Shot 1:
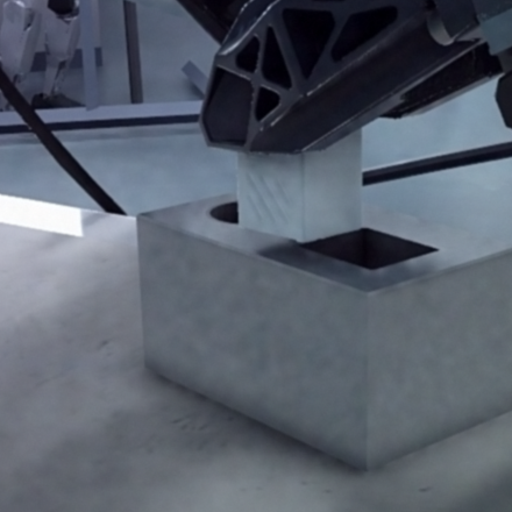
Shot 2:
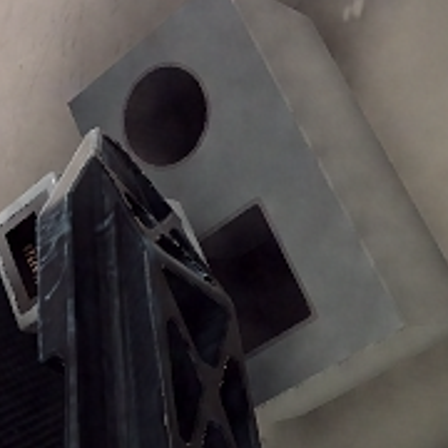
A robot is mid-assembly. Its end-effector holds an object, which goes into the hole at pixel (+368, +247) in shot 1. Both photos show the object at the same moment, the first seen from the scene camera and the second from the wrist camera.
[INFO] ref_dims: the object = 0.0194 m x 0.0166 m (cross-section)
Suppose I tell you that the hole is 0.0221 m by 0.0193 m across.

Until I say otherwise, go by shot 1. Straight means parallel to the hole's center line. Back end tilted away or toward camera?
away

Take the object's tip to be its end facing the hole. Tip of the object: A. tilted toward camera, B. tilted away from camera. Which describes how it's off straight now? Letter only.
A

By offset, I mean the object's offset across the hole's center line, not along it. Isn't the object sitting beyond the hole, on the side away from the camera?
No

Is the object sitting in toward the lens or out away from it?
in

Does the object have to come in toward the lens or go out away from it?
out

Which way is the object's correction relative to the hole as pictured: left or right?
Right
